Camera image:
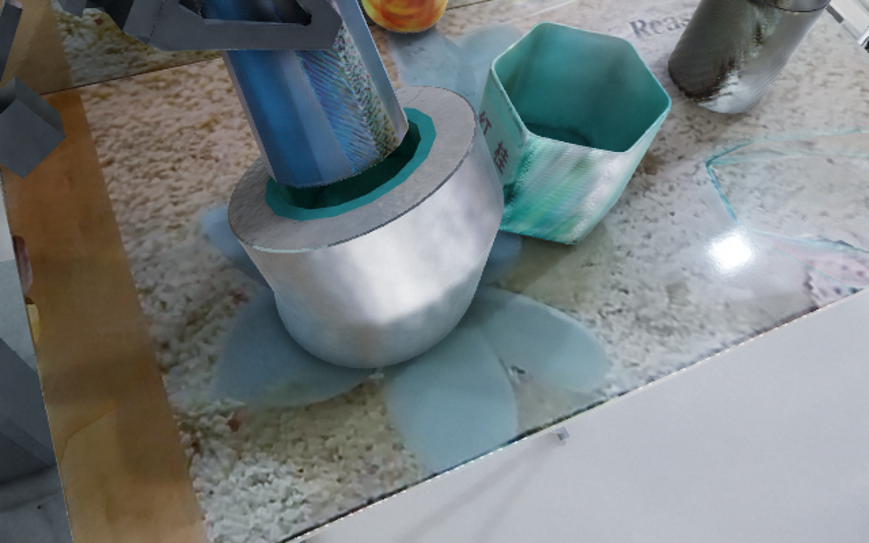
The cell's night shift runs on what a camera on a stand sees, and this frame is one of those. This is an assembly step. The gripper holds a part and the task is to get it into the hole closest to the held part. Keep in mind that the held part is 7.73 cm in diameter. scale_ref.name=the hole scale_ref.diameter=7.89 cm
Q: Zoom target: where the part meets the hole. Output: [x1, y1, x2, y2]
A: [210, 0, 500, 290]
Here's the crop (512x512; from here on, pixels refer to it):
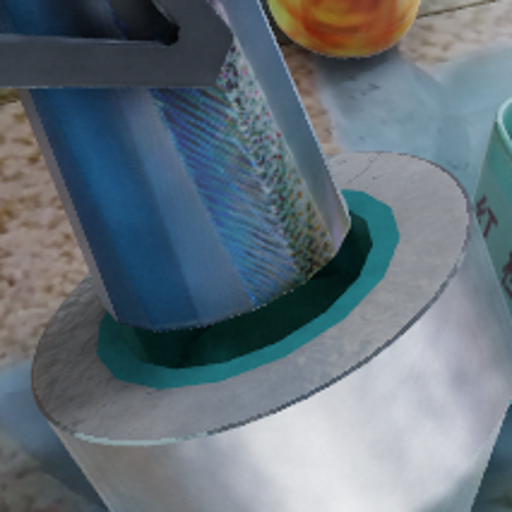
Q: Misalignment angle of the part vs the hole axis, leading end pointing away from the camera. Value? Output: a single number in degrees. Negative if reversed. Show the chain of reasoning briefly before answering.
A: Leading end at (227, 257)
50 mm back along its center line: (161, 102)
If it were straight, that would be at (150, 108)
The difference has a component of 1.0 px further from the camera
At about 1.25 px/mm, that's 1.0 / 1.25 = 0.8 mm
Its rear end leans asin(0.8 / 50) = 1° that way, so its leading end points nearer to the camera
Final answer: -1
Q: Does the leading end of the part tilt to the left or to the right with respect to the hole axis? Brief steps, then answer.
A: Leading end at (227, 257)
50 mm back along its center line: (161, 102)
If it were straight, that would be at (150, 108)
The difference has a component of 12.4 px to the right
At about 3.65 px/mm, that's 12.4 / 3.65 = 3.4 mm
Its rear end leans asin(3.4 / 50) = 4° that way, so its leading end points to the left
Final answer: left
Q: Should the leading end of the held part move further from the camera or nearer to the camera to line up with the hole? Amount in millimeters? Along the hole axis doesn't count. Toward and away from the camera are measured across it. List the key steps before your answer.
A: Leading end at (227, 257), hole at (244, 280)
Gap along the axis ≈ 4.2 mm
Pushed straight in, it lands at (232, 268)
Its miss has a component of 16.3 px further from the camera
Scale that way ≈ 1.56 px/mm
Offset = 16.3 / 1.56 = 10.4 mm
Final answer: 10.4 mm nearer
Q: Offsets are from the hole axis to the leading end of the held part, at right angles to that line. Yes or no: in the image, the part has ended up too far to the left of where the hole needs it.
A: Yes
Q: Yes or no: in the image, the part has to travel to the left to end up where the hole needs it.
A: No
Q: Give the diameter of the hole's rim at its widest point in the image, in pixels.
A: 272
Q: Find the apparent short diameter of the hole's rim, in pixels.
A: 128
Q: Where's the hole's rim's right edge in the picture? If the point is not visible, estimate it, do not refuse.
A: (366, 220)
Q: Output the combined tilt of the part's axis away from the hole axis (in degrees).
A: 4
